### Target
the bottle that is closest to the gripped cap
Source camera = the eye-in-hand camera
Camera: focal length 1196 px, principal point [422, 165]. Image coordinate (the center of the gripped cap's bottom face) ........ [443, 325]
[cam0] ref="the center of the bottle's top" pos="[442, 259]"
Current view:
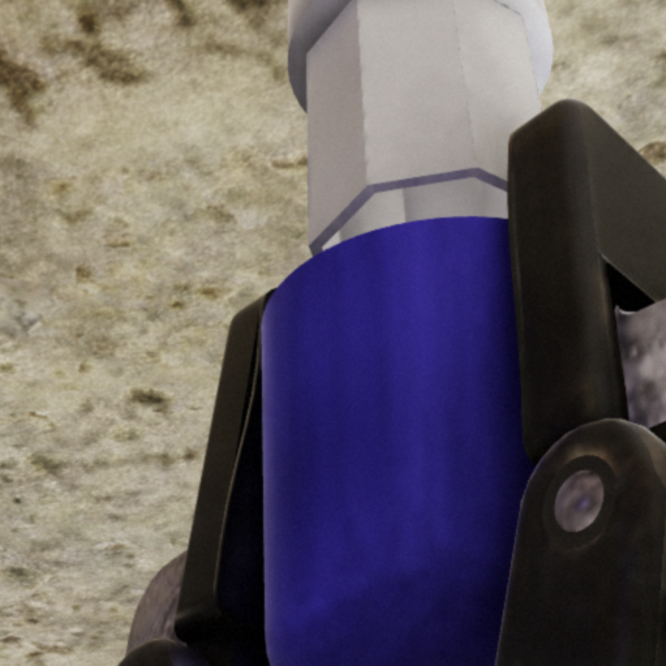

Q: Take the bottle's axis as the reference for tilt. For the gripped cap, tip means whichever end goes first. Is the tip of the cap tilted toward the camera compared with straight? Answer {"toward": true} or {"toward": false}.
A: {"toward": true}
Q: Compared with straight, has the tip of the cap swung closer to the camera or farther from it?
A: closer
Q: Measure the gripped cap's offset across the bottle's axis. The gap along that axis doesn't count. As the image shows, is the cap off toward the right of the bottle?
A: No
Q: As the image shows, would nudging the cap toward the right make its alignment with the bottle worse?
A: No
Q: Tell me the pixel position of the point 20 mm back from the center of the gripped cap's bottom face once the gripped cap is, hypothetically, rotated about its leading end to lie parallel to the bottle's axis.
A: [463, 509]
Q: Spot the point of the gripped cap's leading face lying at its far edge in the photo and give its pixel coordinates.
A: [453, 409]
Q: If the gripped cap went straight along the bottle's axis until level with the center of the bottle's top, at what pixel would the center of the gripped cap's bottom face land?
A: [431, 208]
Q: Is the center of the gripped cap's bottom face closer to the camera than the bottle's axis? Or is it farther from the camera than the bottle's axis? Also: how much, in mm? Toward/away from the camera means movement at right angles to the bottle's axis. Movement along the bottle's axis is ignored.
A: 9.0 mm closer
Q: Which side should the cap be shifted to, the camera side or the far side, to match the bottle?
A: The far side, 9.0 mm.
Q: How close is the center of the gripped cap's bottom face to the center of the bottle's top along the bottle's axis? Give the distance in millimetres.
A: 15.6 mm
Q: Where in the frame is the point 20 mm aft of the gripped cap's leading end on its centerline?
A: [465, 517]
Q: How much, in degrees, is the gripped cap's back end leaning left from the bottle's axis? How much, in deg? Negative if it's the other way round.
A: 0
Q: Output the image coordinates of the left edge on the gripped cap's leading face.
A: [263, 345]
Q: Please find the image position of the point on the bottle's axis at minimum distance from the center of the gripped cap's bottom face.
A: [455, 374]
